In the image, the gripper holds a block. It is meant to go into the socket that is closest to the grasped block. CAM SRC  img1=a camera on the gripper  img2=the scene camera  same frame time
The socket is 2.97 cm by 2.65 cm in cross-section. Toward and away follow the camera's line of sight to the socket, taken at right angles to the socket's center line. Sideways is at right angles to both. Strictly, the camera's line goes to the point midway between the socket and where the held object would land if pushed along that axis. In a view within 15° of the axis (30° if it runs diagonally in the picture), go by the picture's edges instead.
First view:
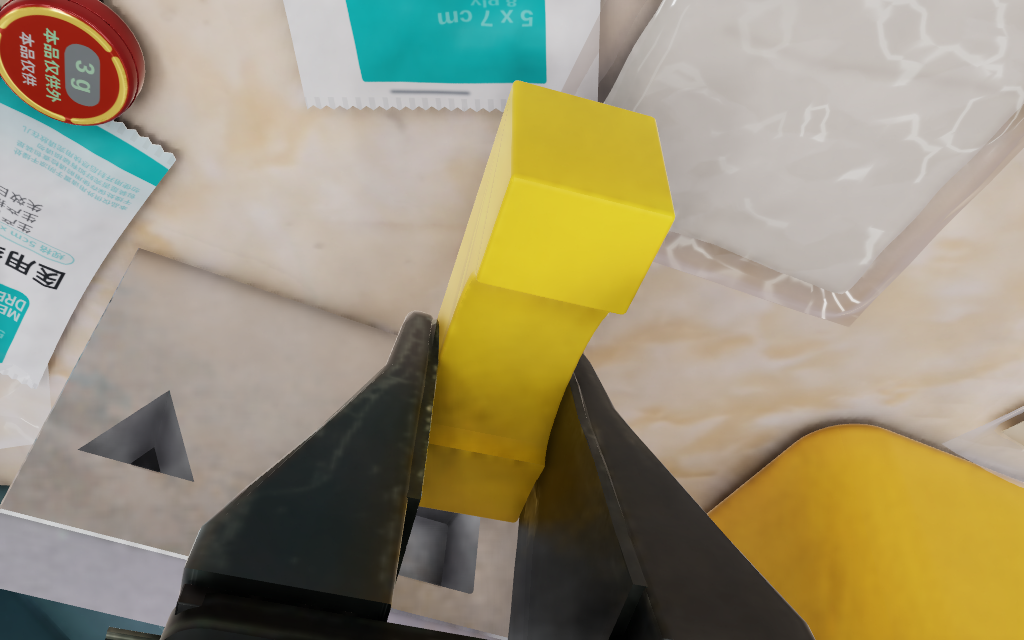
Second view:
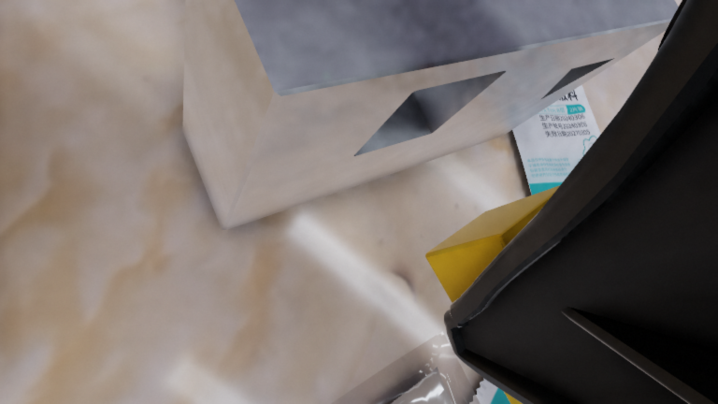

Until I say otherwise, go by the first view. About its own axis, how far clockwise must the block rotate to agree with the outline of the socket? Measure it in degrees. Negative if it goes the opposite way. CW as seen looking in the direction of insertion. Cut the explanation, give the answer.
+2
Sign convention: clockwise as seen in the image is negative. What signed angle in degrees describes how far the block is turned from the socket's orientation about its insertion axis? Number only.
2
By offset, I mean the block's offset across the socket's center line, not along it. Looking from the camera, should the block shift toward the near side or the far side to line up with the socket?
Far side
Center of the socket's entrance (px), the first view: (424, 518)
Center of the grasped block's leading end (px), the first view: (461, 459)
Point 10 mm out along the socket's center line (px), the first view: (440, 496)
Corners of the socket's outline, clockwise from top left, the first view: (378, 446), (484, 478), (473, 594), (355, 563)
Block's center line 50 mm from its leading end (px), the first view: (536, 277)
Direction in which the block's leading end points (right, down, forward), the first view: [-0.28, 0.69, 0.66]
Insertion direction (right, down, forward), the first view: [-0.41, 0.62, 0.67]
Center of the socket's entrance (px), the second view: (424, 116)
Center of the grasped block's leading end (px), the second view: (491, 220)
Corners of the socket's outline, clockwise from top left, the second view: (413, 91), (507, 70), (432, 133), (352, 156)
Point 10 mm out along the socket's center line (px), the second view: (443, 154)
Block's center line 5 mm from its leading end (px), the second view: (502, 240)
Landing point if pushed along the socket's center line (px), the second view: (436, 110)
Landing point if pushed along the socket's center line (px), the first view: (414, 524)
